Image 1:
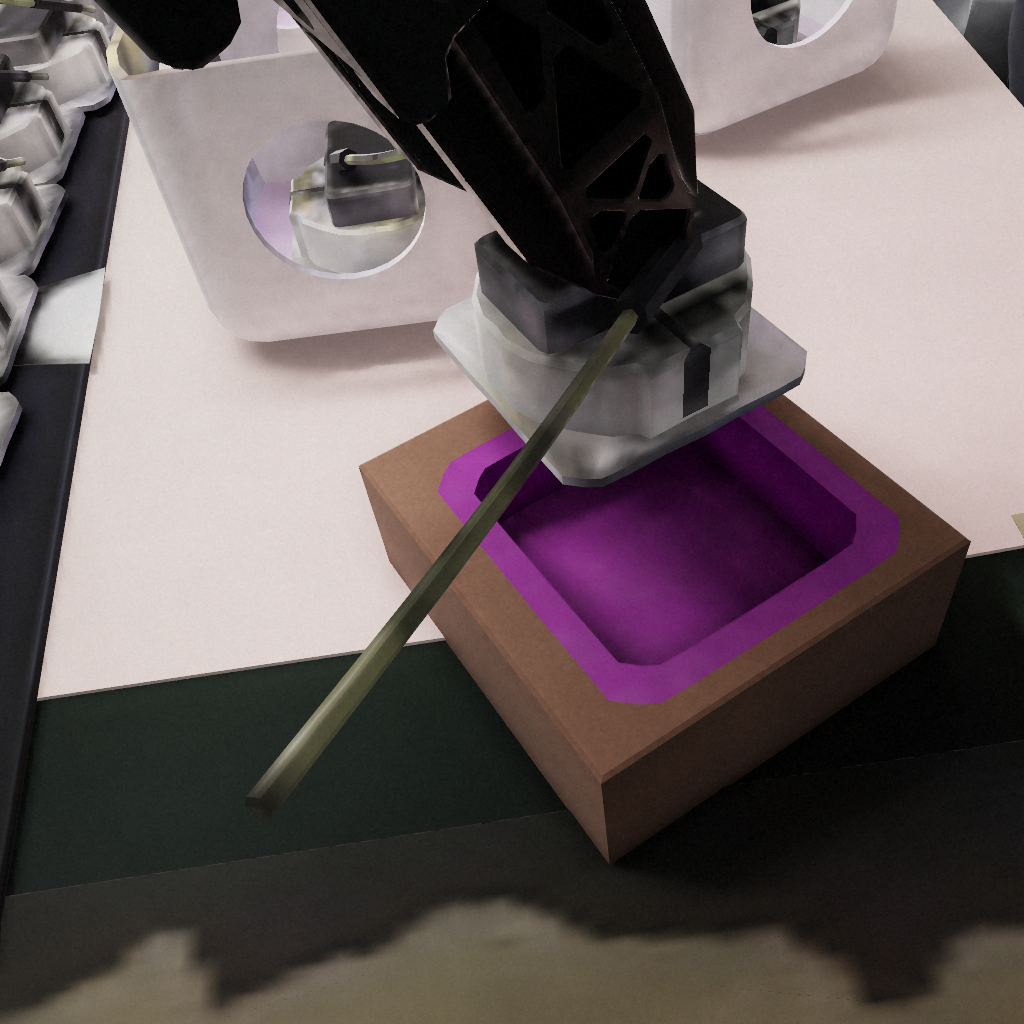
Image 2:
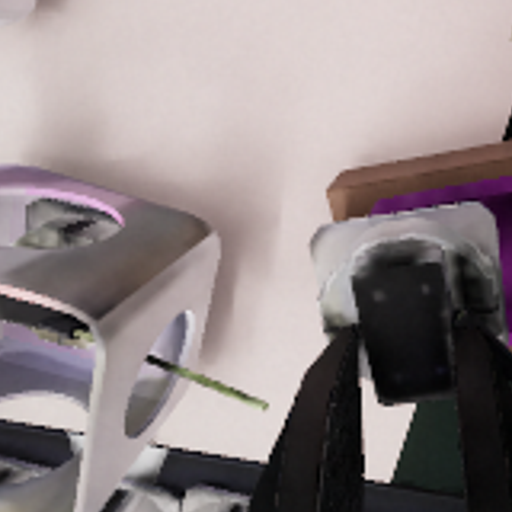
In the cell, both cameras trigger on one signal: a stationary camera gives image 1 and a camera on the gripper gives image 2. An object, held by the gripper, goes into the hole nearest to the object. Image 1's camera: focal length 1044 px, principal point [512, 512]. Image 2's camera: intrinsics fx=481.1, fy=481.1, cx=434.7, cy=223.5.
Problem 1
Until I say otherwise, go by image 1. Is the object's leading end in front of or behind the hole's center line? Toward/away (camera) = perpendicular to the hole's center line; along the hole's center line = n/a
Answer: behind
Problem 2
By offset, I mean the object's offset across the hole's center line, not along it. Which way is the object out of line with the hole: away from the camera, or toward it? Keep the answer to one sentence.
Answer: It is out of line away from the camera.
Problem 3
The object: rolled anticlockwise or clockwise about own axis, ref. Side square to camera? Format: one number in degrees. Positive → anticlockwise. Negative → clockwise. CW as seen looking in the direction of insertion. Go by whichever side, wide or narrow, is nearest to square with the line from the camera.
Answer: 33
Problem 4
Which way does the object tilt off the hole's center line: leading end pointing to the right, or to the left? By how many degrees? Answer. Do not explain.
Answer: 1° left
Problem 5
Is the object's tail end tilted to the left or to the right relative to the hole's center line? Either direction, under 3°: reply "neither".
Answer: neither
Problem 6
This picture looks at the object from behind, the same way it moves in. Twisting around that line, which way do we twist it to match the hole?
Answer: Counterclockwise.
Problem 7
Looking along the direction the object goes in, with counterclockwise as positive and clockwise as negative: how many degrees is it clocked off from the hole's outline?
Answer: -2°
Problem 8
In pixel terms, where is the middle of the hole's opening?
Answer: [658, 503]
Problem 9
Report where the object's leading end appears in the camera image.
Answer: [613, 355]
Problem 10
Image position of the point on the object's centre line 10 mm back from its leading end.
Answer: [612, 309]
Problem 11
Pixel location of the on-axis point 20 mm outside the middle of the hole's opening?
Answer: [657, 421]
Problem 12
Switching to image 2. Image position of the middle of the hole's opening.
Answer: [477, 271]
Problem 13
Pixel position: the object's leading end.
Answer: [412, 290]
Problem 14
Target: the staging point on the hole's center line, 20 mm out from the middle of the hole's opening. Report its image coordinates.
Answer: [484, 300]
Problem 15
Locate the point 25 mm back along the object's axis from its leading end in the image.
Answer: [409, 335]
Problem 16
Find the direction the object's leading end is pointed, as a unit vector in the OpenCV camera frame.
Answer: [-0.01, -0.30, 0.95]
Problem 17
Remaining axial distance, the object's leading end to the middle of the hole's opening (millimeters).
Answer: 17 mm
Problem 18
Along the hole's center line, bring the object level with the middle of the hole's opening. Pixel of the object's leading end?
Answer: [414, 266]
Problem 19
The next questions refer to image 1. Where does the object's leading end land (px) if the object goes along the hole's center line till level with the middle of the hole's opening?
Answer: [617, 426]
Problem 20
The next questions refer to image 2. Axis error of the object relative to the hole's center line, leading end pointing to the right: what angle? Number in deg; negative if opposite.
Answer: 0
